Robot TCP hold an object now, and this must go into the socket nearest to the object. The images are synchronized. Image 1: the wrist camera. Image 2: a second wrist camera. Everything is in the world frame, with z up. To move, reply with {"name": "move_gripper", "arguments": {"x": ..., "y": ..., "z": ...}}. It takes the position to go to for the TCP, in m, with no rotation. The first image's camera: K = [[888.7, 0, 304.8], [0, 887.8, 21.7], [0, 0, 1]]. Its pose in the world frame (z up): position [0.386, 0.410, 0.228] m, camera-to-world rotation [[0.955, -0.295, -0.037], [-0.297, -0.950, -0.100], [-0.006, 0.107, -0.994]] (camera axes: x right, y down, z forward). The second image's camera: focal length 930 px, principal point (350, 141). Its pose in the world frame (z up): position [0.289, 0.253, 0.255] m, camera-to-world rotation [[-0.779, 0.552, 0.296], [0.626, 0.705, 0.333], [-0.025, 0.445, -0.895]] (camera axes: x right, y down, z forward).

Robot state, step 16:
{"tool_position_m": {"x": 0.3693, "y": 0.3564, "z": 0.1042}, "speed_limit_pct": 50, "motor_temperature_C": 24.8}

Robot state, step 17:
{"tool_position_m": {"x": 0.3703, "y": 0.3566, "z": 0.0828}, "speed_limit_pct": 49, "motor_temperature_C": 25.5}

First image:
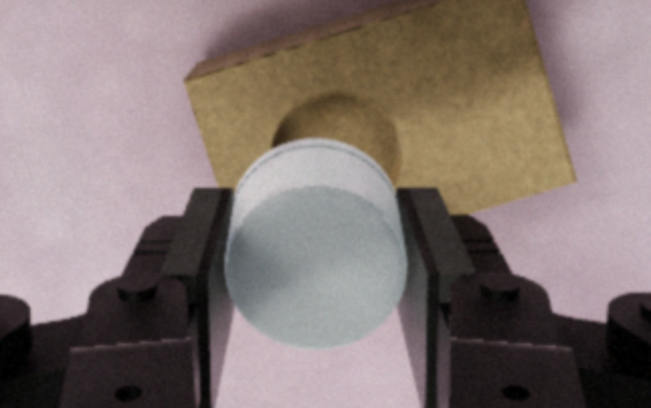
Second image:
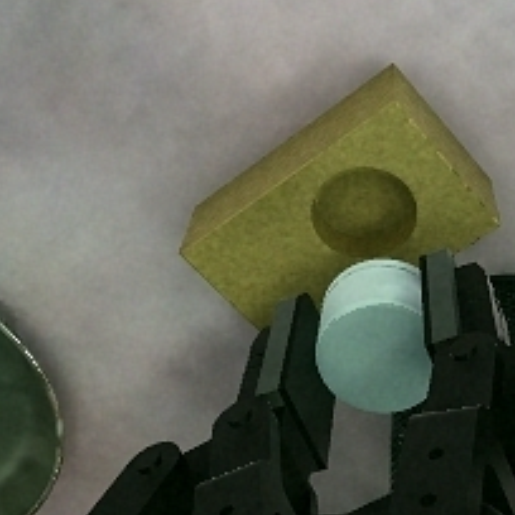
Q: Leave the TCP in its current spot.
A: {"name": "move_gripper", "arguments": {"x": 0.3703, "y": 0.3566, "z": 0.0828}}
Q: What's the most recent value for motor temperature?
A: 25.5 C
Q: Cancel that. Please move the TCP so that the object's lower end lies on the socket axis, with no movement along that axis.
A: {"name": "move_gripper", "arguments": {"x": 0.3748, "y": 0.3536, "z": 0.0828}}
